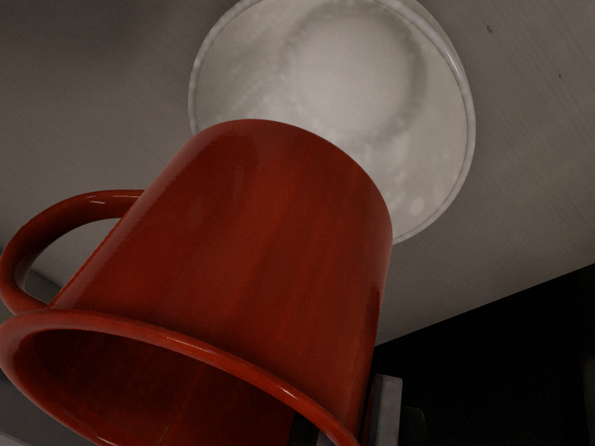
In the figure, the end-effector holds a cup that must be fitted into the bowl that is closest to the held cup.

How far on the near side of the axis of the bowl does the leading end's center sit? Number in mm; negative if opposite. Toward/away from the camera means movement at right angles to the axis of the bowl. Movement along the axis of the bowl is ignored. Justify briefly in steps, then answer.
Leading end at [279, 221], bowl at [323, 147]
Gap along the axis ≈ 68.3 mm
Pushed straight in, it lands at [323, 121]
Its miss has a component of 23.8 px to the near side
Scale that way ≈ 1.99 px/mm
Offset = 23.8 / 1.99 = 12.0 mm
Answer: +12.0

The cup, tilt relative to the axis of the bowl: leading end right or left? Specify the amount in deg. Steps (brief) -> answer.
Leading end at [279, 221]
50 mm back along its center line: [227, 338]
If it were straight, that would be at [230, 336]
The difference has a component of 2.2 px left
At about 3.61 px/mm, that's 2.2 / 3.61 = 0.6 mm
Its tail end leans asin(0.6 / 50) = 1° that way, so its leading end points right
Answer: 1° right

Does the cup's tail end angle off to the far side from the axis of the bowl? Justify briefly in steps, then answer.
If it were straight, the cup would be seen about 44° from end-on
It's seen about 45° from end-on
Its tail end leans 45 - 44 = 1° to the far side, so its leading end points to the near side
Answer: Yes
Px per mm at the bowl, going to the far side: 1.9
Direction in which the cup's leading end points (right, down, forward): [0.26, -0.76, 0.60]
